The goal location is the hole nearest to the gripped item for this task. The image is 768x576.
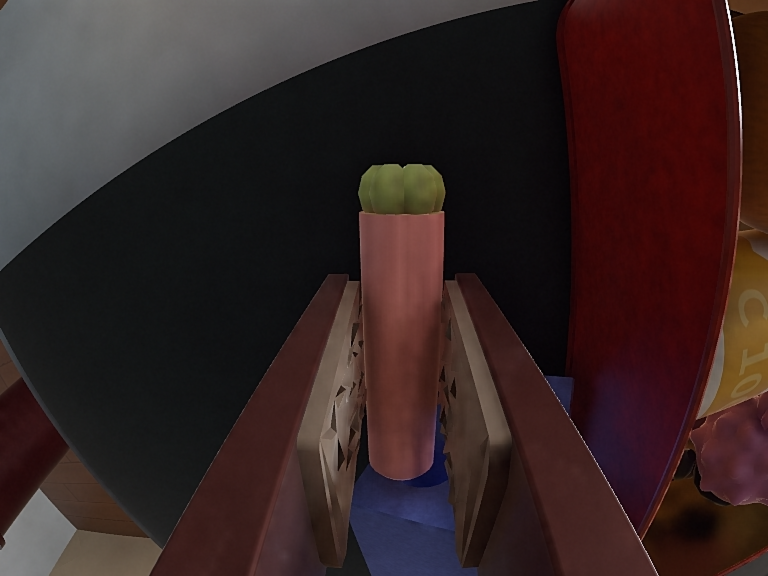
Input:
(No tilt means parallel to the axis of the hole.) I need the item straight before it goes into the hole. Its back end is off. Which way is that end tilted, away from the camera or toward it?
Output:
Away from the camera.
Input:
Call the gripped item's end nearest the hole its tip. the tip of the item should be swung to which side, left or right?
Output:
right
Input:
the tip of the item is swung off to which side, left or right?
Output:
left
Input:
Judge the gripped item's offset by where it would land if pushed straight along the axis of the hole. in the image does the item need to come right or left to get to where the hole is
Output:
right
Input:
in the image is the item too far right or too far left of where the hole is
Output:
too far left
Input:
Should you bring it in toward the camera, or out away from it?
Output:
Out away from it
